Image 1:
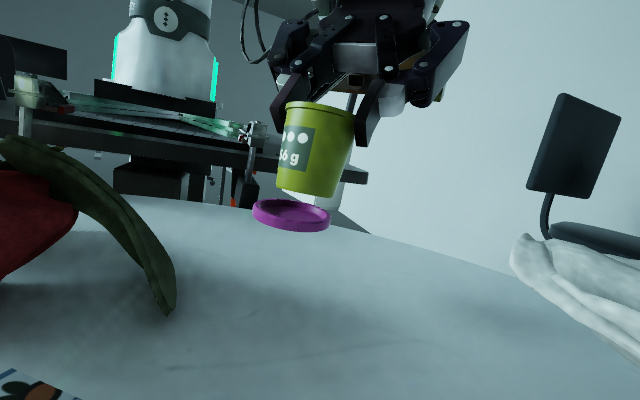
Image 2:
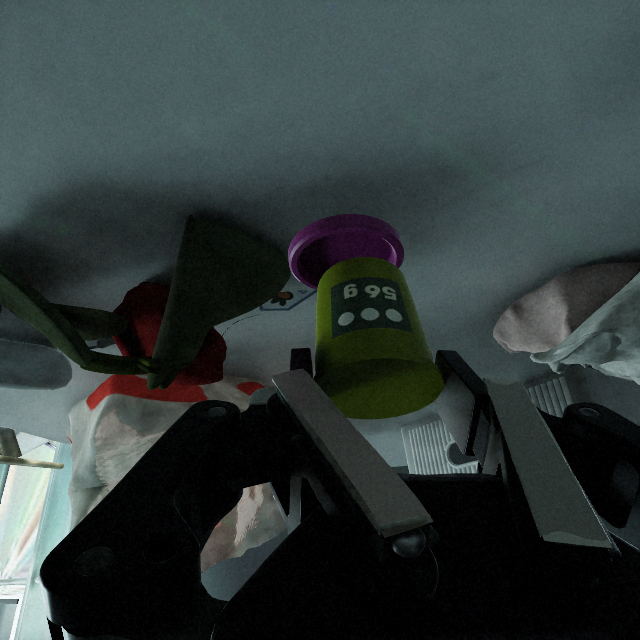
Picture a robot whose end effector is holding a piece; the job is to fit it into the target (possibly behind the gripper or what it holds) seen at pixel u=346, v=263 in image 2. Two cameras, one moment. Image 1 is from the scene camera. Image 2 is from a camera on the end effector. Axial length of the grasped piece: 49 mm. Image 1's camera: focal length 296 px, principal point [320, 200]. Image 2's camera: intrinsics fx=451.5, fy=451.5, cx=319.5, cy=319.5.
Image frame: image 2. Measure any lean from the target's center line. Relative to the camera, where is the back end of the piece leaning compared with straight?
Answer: Toward the camera
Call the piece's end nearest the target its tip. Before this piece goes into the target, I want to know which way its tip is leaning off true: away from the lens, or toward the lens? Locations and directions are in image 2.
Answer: Away from the lens
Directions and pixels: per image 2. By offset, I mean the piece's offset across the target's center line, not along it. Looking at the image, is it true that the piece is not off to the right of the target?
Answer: No
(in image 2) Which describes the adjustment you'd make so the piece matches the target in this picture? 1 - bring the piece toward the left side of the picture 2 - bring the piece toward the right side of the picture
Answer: 1
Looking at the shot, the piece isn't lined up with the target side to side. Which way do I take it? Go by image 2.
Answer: Left
